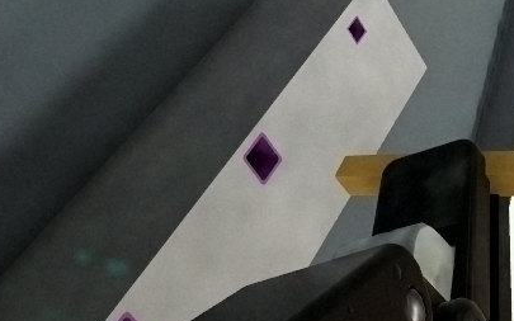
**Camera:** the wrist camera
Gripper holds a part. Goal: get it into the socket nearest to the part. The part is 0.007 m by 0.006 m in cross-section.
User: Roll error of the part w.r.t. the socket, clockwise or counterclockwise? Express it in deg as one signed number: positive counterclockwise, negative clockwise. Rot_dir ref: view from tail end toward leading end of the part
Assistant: 4.6
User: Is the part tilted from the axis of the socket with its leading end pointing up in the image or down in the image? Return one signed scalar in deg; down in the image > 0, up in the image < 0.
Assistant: 0.3
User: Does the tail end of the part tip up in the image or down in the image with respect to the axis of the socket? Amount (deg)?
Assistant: up, 0.3°
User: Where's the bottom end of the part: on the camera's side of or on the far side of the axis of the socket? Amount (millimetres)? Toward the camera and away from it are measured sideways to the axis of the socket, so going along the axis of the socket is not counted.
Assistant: camera's side, 1.6 mm
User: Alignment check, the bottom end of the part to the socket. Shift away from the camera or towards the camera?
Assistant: away
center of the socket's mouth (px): (262, 158)
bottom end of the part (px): (348, 175)
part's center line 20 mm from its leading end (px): (418, 174)
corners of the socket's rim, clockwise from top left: (262, 135), (279, 159), (263, 182), (245, 157)
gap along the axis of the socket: 30.5 mm
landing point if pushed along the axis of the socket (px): (257, 175)
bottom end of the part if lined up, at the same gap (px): (353, 156)
